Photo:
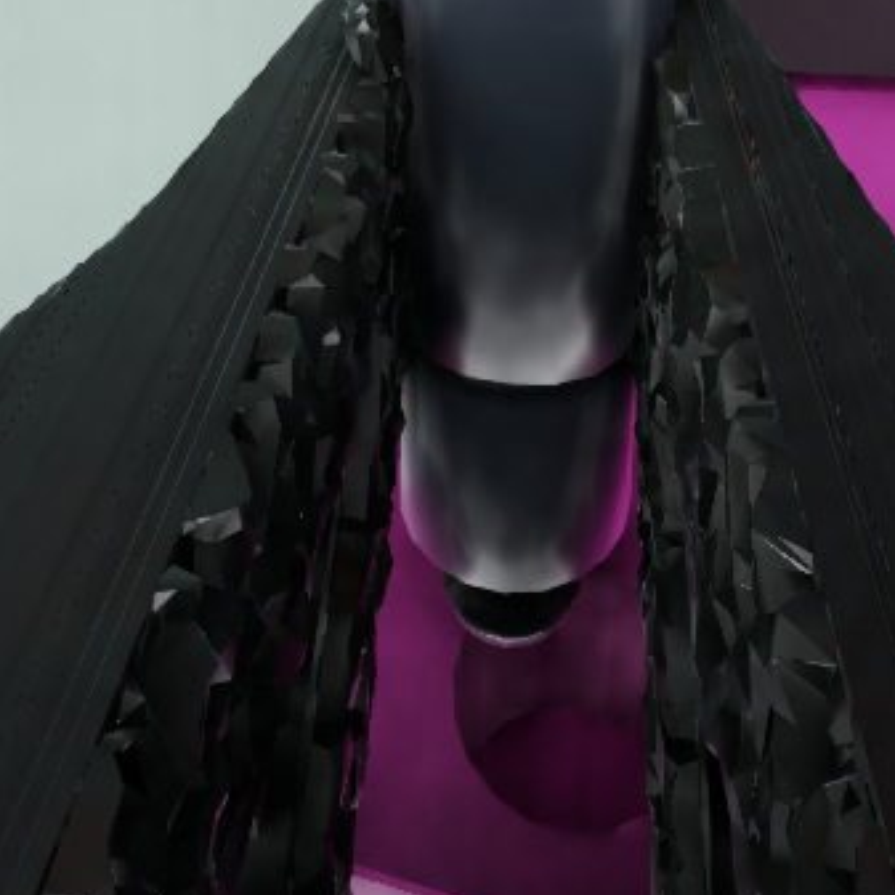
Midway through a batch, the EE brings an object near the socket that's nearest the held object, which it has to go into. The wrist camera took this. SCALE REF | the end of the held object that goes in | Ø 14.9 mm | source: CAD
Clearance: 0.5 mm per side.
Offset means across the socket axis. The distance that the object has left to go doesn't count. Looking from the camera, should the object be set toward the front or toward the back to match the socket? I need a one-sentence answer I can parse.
It should be set toward the front.
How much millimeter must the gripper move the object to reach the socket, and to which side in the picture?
5 mm to the right
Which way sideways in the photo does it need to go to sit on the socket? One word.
right
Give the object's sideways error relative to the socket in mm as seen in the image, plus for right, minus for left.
-5 mm
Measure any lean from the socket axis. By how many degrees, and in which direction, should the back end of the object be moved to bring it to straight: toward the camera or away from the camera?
9°, toward the camera
